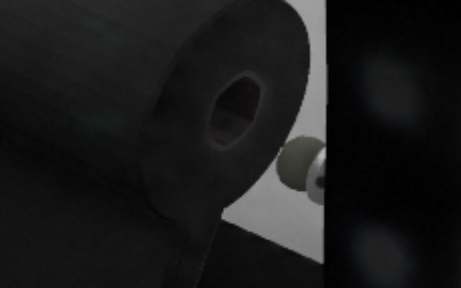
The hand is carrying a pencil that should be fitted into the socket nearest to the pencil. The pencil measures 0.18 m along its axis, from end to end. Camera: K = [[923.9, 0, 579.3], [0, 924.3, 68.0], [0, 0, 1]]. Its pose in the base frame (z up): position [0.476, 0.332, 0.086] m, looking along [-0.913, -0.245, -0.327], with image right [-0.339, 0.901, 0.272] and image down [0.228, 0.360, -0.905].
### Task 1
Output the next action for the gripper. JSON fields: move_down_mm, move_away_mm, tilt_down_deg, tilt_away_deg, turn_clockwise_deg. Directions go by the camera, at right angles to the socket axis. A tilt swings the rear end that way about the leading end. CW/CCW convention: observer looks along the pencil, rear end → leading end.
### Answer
{"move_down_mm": -2.3, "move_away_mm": -2.4, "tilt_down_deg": 4, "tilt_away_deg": 3, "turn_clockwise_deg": 0}

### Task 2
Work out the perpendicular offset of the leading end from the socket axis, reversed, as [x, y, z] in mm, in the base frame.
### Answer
[0.8, 0.0, 3.2]

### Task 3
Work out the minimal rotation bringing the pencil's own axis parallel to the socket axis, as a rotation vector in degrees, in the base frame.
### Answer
[-5, 0, 0]
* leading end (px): (283, 155)
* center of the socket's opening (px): (235, 110)
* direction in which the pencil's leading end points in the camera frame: [-0.92, -0.28, 0.28]
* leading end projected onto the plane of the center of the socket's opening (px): (236, 133)
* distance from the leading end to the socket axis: 3.3 mm
